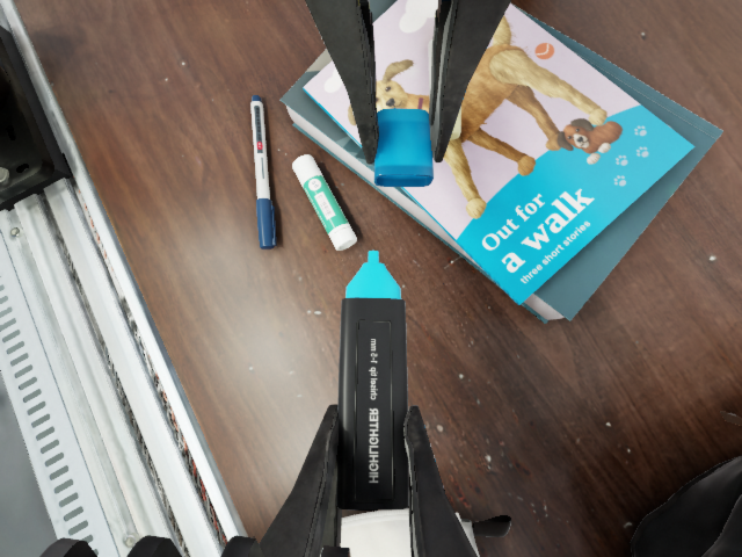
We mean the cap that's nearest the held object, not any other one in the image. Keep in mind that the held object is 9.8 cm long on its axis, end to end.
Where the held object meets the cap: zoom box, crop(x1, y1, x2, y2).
crop(270, 140, 490, 360)
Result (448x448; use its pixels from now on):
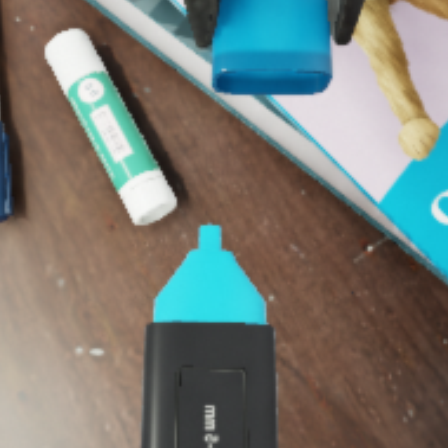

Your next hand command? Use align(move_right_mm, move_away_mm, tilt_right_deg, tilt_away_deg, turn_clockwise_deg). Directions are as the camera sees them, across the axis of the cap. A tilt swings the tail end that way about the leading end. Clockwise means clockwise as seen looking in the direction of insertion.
align(14.2, -2.8, 0, 16, 0)
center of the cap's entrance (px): [271, 83]
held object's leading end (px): [210, 224]
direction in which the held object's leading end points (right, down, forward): [0.01, -0.92, 0.40]
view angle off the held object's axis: 62 degrees
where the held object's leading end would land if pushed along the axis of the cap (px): [209, 90]
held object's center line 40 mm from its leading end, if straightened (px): [211, 406]
